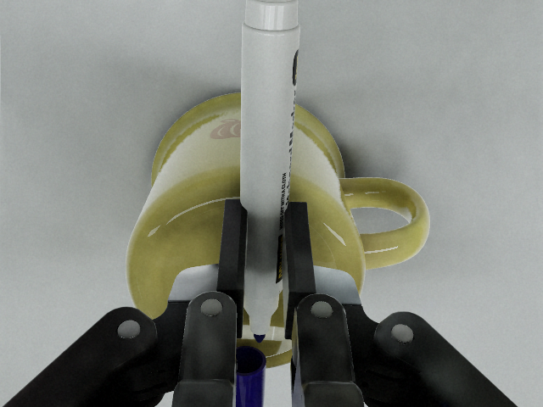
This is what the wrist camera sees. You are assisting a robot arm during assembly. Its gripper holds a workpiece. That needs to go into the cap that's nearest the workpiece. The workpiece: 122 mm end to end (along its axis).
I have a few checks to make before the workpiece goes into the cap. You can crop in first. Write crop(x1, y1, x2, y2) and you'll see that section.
crop(180, 250, 330, 400)
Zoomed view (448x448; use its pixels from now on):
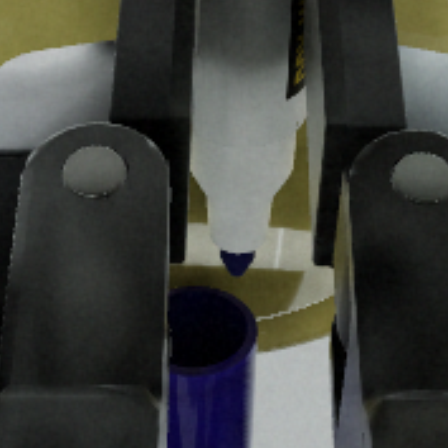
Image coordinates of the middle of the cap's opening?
(194, 328)
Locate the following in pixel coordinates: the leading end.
(236, 273)
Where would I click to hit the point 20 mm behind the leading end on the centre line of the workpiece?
(241, 155)
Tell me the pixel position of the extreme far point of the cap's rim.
(195, 291)
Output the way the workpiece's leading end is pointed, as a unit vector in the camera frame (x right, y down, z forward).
[-0.04, 0.83, 0.55]
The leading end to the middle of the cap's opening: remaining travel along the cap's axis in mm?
7 mm
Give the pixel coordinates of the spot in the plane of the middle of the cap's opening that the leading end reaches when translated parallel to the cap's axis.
(235, 314)
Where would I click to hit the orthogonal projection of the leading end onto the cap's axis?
(194, 286)
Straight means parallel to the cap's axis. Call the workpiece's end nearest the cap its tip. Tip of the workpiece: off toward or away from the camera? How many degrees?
Away, 6.6°
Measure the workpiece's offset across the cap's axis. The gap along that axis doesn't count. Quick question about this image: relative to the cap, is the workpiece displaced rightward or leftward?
It's displaced rightward.
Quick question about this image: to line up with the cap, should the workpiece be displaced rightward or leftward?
It should be displaced leftward.
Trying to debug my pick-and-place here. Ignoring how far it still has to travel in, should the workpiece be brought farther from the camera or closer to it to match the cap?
Closer
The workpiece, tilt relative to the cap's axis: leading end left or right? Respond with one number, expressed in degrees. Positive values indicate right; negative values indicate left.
-0.4
